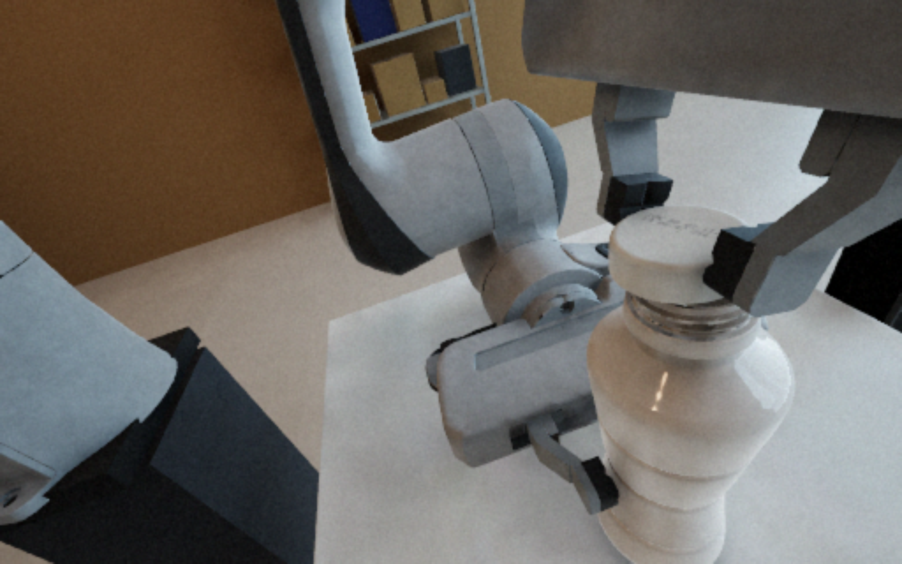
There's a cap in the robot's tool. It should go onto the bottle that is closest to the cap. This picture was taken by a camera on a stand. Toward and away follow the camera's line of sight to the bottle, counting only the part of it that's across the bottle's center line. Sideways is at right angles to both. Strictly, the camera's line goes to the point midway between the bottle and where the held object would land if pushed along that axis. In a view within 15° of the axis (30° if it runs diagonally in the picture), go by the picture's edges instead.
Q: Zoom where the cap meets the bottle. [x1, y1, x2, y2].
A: [610, 120, 880, 390]
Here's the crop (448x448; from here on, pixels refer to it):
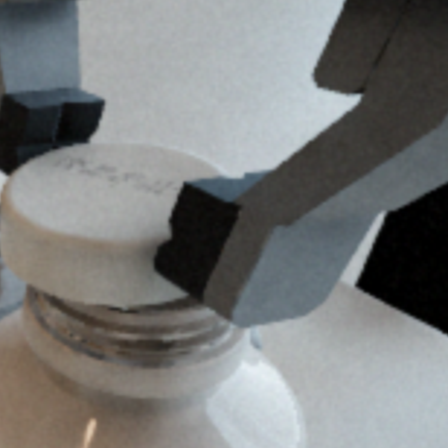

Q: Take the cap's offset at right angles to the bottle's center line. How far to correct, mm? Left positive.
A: -6 mm

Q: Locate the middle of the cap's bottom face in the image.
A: (105, 243)

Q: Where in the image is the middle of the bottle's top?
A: (136, 257)

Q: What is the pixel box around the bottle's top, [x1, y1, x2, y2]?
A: [42, 210, 246, 315]

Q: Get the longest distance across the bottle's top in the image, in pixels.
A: 205 px

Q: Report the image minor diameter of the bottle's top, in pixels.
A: 104 px

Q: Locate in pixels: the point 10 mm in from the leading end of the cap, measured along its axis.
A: (109, 199)

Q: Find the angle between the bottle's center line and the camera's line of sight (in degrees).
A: 53°

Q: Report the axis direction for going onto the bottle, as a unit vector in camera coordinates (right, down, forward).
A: [0.24, 0.79, 0.57]

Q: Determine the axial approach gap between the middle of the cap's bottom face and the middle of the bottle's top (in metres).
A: 0.003 m

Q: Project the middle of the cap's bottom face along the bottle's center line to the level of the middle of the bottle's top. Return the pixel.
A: (103, 256)

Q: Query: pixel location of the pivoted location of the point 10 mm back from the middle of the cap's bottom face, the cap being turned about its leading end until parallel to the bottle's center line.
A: (110, 200)
